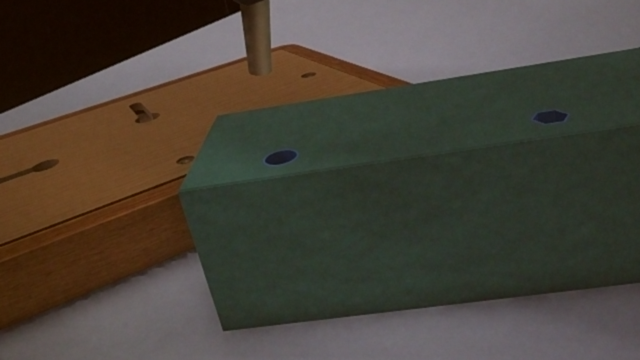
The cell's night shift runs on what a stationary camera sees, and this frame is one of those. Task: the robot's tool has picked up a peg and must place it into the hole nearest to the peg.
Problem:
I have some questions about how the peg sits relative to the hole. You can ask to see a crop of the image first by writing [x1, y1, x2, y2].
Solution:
[120, 0, 390, 270]
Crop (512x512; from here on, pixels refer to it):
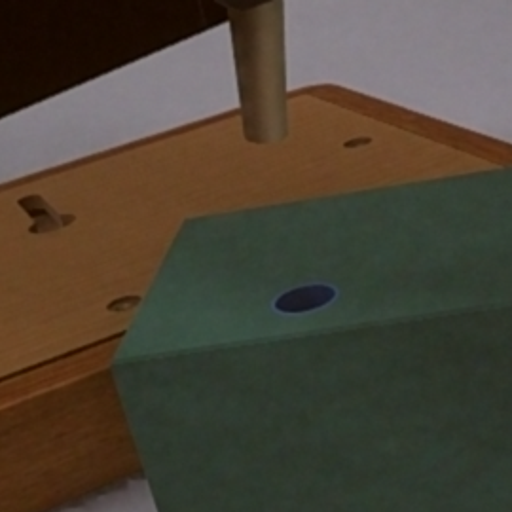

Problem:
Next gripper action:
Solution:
Tilt the peg's top 8 degrees left and 10 degrees away from the camera, pivoting on its bottom. Then push it straight in.
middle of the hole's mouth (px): (304, 298)
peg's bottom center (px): (265, 133)
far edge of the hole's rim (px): (302, 286)
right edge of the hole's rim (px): (334, 291)
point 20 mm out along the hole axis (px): (267, 141)
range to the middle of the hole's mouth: 14.6 cm
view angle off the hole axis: 66 degrees
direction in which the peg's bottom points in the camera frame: [0.02, 0.82, 0.57]
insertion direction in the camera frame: [0.18, 0.88, 0.45]
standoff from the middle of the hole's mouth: 20.9 mm
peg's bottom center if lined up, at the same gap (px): (266, 134)
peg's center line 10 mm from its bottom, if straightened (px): (245, 47)
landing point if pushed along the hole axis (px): (304, 297)
